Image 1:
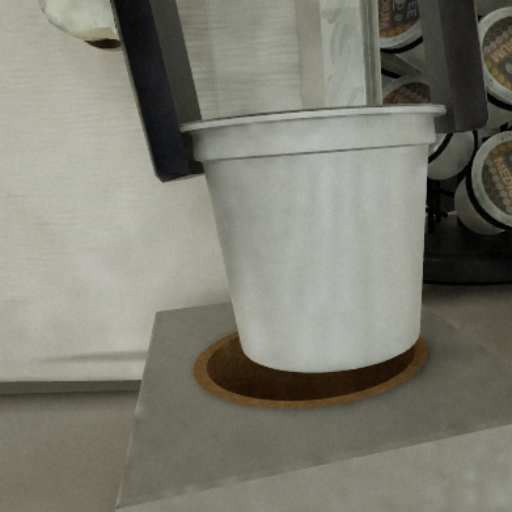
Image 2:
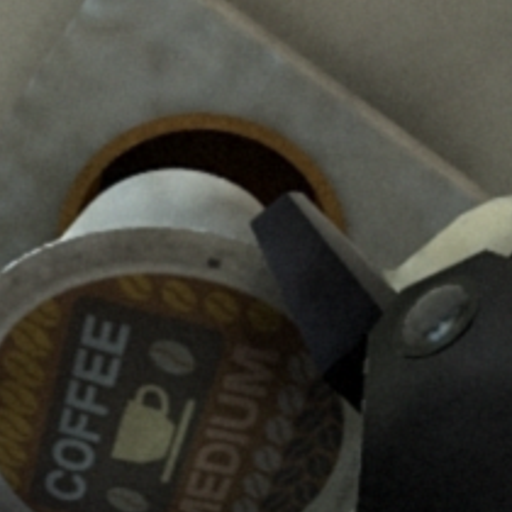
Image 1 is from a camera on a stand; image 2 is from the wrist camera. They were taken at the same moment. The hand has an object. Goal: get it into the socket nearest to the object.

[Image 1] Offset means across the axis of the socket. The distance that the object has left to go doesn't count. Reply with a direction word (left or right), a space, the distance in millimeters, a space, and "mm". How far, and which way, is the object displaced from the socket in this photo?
right 4 mm
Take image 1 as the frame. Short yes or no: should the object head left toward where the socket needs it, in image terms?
Yes
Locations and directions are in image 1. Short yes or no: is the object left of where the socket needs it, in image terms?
No
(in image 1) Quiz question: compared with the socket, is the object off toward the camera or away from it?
Toward it
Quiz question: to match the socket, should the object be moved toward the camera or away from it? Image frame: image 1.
Away from it
